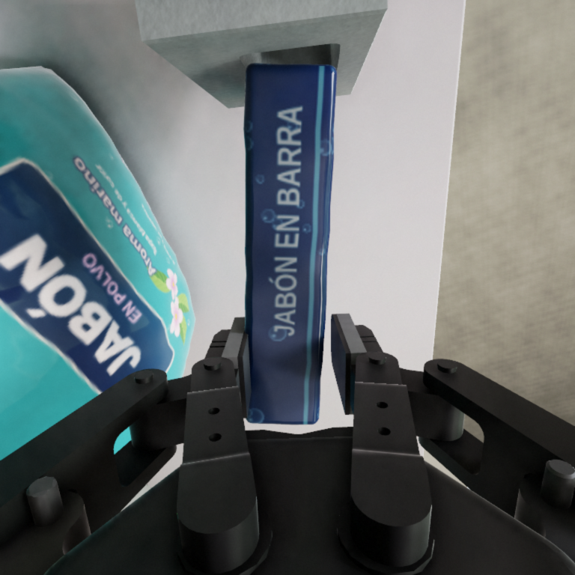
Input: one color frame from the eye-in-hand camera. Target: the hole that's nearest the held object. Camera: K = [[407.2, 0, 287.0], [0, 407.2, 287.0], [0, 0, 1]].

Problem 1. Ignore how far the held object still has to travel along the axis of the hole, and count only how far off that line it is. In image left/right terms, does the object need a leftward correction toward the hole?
No
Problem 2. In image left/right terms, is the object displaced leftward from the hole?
Yes
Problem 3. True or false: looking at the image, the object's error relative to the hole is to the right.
False
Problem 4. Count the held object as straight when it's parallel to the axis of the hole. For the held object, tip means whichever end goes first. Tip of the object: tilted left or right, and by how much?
Right by 7°
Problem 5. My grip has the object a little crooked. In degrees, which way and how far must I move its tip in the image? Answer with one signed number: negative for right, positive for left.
7°
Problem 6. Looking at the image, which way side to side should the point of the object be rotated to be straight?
Left
